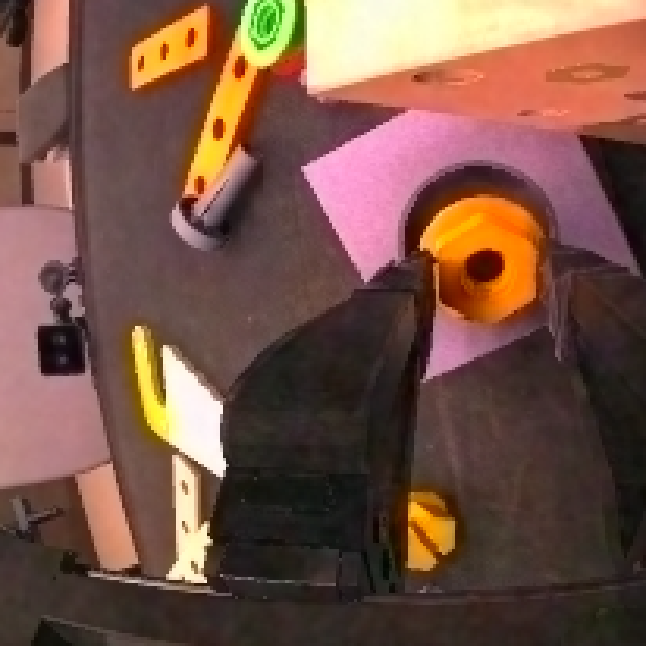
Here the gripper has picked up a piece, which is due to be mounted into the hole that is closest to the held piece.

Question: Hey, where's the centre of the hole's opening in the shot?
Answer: (478, 241)

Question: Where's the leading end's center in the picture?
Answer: (483, 259)

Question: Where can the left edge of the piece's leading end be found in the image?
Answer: (418, 259)

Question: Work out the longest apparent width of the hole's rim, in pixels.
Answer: 151

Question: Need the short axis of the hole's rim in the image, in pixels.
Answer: 145

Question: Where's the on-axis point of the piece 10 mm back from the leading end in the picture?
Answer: (486, 271)

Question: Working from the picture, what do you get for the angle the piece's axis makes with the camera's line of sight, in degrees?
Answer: 17

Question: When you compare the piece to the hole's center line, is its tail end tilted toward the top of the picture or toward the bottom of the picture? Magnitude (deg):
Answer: 1° down

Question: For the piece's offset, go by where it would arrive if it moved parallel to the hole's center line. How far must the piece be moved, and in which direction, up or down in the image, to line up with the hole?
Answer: 4 mm up

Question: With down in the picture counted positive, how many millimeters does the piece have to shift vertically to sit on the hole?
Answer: -4 mm

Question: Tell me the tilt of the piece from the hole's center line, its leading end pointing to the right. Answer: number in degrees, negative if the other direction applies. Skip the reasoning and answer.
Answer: -1

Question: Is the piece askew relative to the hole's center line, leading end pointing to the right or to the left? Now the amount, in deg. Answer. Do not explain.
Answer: 1° left
